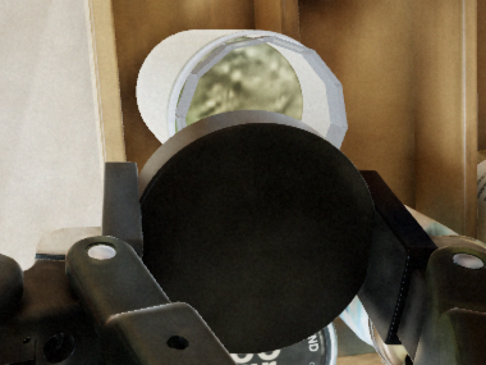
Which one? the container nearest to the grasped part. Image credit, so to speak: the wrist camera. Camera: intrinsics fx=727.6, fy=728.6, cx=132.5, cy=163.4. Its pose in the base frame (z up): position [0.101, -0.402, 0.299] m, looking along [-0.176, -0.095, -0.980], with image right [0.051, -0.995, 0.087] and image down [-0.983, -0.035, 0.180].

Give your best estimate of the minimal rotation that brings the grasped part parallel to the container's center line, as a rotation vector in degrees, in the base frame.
[2, 6, 0]

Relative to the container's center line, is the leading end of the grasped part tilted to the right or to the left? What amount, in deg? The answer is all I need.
right, 2°
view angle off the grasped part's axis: 24°
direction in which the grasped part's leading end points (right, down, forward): [-0.05, -0.29, 0.96]

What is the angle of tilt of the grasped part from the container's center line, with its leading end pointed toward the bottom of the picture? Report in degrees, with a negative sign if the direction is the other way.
-6

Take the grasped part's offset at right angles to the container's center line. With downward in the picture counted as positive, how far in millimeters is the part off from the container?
+17.5 mm

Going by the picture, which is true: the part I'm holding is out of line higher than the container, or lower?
lower
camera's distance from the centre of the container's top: 19.3 cm

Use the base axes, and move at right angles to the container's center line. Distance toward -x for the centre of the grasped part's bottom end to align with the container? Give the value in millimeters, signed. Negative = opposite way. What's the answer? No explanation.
-18.2
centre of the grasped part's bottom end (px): (241, 222)
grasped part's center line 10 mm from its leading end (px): (251, 240)

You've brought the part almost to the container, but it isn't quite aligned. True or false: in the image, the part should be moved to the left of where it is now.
False

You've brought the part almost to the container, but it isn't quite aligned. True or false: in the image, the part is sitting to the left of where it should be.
True
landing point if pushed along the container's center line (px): (211, 189)

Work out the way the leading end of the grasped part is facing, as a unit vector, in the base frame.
[0.11, -0.03, -0.99]
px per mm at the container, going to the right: 3.8

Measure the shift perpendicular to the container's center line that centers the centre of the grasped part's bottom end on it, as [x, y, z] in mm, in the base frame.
[18.2, -12.6, 0.0]
